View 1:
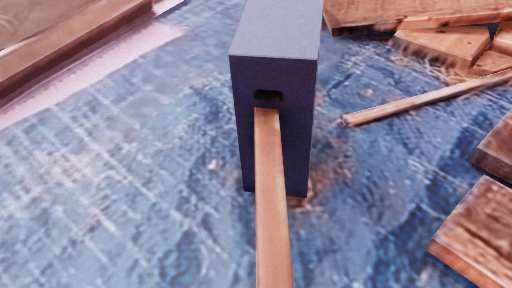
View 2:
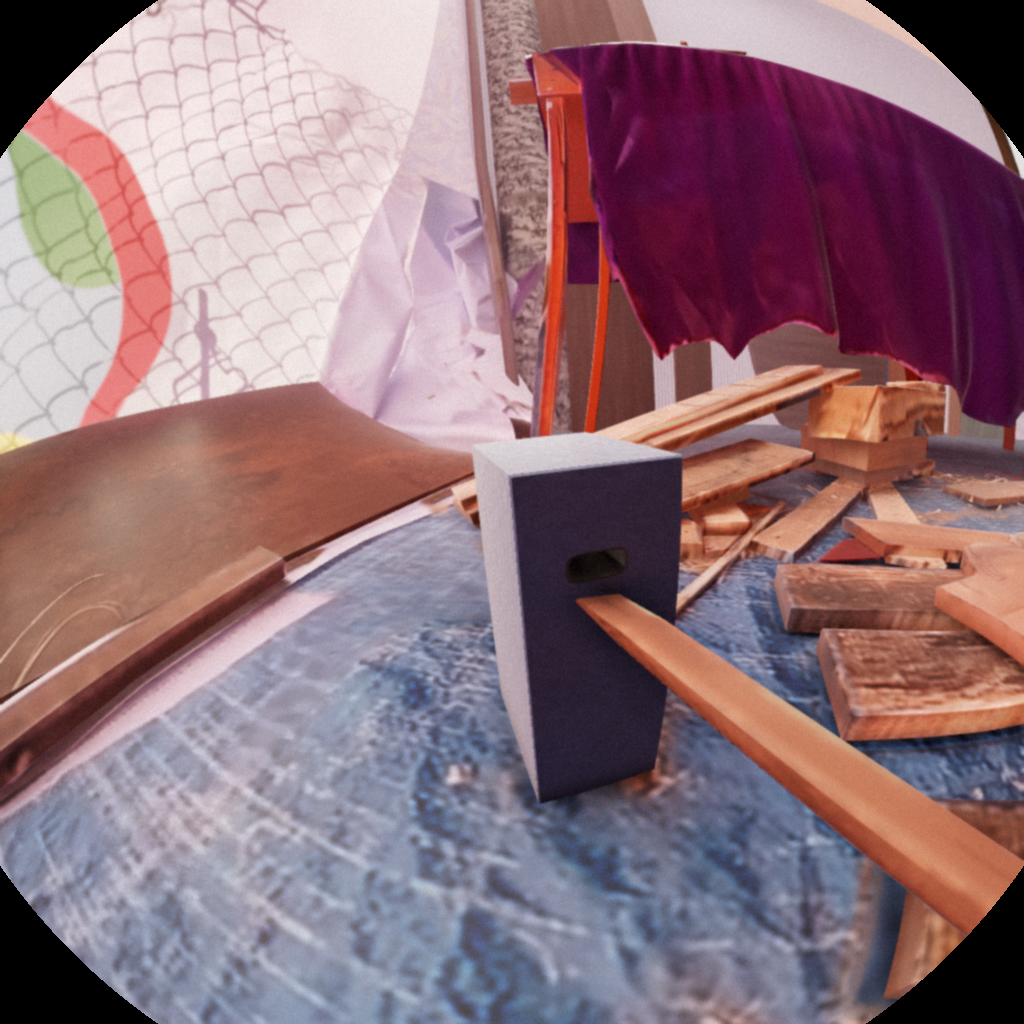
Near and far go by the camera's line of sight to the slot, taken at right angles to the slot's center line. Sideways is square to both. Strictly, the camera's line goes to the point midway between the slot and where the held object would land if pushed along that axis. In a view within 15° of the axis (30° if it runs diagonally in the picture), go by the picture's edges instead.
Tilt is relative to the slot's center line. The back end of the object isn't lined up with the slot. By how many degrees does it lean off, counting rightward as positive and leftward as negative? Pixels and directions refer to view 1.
+10°
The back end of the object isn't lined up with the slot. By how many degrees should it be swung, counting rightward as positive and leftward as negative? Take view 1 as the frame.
-10°
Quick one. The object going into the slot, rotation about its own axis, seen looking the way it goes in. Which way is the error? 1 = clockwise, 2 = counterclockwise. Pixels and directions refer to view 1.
1
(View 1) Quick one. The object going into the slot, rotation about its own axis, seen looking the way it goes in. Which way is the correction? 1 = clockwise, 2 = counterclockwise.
2
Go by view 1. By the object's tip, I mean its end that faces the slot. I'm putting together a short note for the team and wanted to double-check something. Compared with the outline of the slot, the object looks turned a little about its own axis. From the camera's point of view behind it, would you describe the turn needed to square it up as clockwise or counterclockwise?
Counterclockwise
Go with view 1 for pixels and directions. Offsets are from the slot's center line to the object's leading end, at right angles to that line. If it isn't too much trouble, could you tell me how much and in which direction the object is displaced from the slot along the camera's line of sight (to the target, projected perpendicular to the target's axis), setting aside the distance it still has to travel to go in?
6.0 mm away from the camera
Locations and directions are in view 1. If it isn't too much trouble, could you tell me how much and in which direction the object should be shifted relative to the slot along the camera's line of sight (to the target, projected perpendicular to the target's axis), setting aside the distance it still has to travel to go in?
6.0 mm toward the camera
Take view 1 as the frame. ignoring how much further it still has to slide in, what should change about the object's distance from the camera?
make it closer
